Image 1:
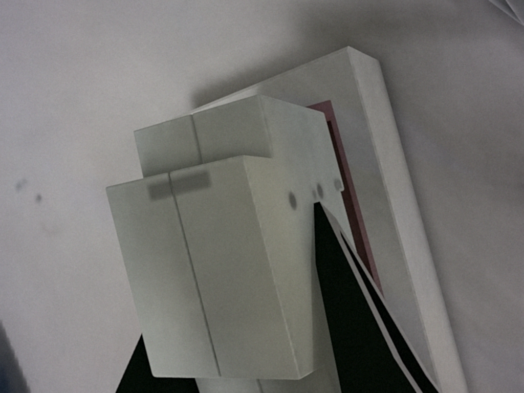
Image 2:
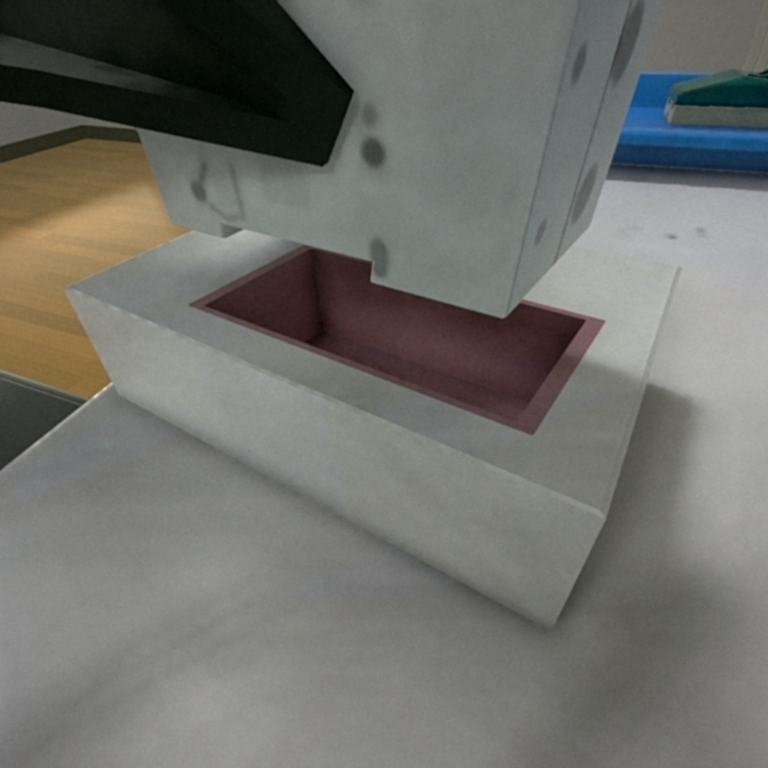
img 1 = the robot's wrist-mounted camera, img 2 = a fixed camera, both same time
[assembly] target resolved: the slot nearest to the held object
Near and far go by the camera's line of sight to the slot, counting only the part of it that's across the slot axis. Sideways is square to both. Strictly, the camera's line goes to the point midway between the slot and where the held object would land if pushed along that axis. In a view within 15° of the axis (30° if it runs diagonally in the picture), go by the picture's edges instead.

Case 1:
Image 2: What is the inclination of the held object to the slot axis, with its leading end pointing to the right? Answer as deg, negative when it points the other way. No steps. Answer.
1
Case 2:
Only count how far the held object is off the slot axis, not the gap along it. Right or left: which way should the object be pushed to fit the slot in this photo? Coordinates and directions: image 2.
It should be pushed to the right.
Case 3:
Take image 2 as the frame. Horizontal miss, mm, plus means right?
-3.2 mm
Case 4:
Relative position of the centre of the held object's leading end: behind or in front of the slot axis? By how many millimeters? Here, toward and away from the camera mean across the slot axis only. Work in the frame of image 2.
8.4 mm in front
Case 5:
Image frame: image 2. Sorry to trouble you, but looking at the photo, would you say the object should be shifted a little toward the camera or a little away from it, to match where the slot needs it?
away
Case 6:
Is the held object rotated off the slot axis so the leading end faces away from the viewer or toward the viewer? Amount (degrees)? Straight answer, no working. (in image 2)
1° away
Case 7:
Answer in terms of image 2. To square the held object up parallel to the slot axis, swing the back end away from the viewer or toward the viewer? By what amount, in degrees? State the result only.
1° away
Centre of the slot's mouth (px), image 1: (305, 237)
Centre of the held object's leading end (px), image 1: (300, 241)
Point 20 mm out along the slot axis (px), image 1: (279, 251)
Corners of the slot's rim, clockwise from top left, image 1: (228, 139), (326, 104), (392, 346), (287, 354)
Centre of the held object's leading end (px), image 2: (368, 228)
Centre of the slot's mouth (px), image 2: (387, 312)
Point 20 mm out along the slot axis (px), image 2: (384, 225)
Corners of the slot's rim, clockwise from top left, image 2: (203, 305), (305, 246), (586, 319), (529, 426)
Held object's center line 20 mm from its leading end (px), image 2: (358, 101)
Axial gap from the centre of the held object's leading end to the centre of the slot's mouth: 22.9 mm
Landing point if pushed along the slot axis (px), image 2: (373, 334)
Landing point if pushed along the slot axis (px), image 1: (328, 226)
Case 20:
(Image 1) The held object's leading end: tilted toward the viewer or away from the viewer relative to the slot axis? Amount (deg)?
1° away
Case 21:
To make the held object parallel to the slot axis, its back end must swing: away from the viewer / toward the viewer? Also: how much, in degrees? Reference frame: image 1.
1° away
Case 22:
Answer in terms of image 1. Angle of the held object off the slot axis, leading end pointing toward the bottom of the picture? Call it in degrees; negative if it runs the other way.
-1
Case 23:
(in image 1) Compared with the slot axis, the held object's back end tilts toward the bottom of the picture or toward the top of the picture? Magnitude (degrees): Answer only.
1° down
